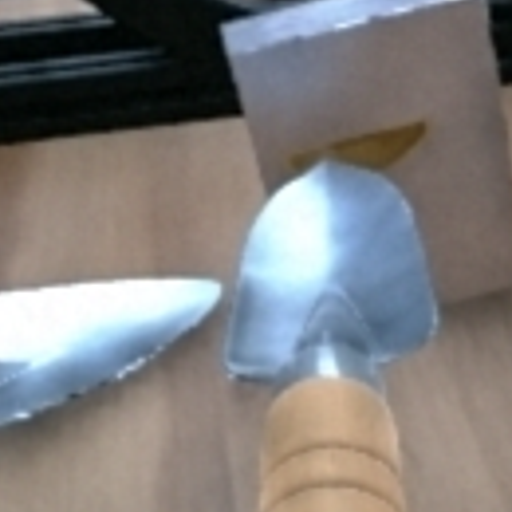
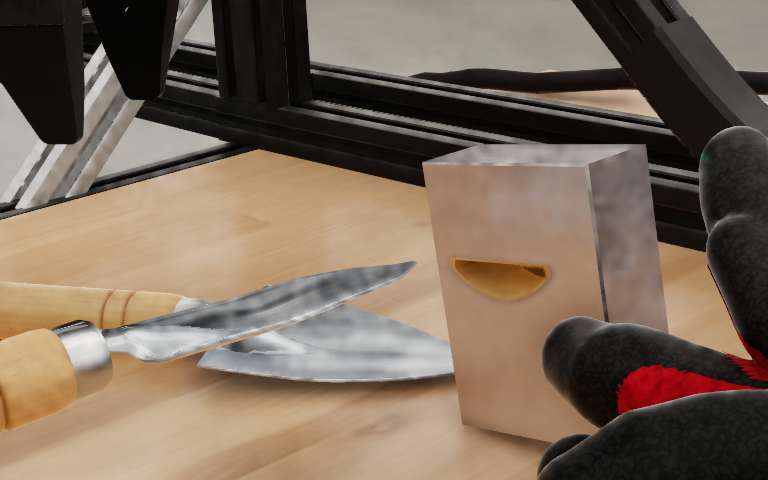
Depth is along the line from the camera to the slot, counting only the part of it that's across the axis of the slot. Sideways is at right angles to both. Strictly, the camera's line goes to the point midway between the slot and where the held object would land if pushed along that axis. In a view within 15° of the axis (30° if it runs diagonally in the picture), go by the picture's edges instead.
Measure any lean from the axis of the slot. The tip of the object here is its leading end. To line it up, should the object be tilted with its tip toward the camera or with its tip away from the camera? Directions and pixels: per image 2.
Tilt it 8° with its tip away from the camera.

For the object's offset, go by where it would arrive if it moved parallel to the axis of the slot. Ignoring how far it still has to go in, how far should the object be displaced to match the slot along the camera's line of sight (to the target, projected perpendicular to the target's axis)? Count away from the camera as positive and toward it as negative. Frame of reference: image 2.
-4.7 mm

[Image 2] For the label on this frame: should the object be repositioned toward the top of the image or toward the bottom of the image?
Bottom
